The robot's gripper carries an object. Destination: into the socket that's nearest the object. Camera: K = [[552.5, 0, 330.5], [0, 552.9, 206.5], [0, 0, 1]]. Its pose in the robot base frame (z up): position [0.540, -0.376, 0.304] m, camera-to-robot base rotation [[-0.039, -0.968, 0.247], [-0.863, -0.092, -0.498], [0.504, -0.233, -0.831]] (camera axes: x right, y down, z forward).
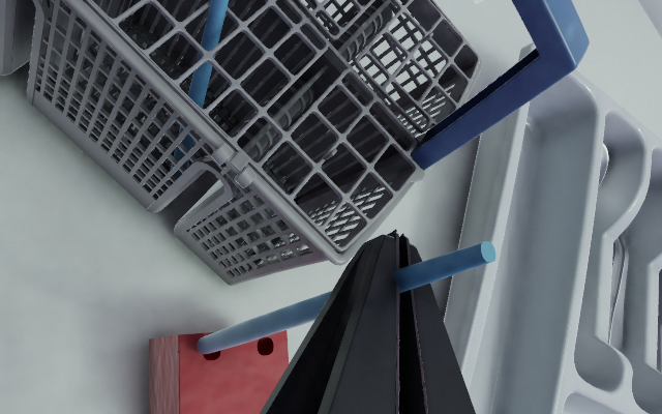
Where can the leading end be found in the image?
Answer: (205, 345)
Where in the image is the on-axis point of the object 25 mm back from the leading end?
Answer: (220, 340)
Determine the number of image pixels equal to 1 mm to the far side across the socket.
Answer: 2.2
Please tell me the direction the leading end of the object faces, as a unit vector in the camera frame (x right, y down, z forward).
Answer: [-0.44, 0.30, 0.85]
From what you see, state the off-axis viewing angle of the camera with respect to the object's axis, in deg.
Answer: 15
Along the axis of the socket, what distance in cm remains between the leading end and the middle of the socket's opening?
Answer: 0.4 cm
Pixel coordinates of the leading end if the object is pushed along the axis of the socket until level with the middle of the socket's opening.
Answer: (202, 345)
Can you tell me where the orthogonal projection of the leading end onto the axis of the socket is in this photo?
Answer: (214, 350)
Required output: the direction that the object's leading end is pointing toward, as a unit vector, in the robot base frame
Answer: [-0.06, -0.07, -1.00]
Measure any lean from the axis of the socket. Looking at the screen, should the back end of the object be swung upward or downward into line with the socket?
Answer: downward
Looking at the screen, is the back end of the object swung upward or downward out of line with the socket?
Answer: upward
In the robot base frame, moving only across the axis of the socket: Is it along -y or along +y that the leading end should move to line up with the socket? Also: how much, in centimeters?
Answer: 0.4 cm -y
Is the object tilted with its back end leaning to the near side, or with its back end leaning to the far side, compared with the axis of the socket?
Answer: near side
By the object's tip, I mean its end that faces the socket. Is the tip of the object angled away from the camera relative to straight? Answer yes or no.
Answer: yes
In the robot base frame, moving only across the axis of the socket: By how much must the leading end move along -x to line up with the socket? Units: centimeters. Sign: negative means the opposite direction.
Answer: 0.2
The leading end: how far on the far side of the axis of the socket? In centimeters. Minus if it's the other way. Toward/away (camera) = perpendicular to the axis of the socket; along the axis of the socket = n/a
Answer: -0.4
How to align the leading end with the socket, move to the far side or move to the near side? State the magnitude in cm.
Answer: 0.4 cm to the far side
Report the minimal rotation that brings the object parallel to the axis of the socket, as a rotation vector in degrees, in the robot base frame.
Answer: [4, -3, 0]
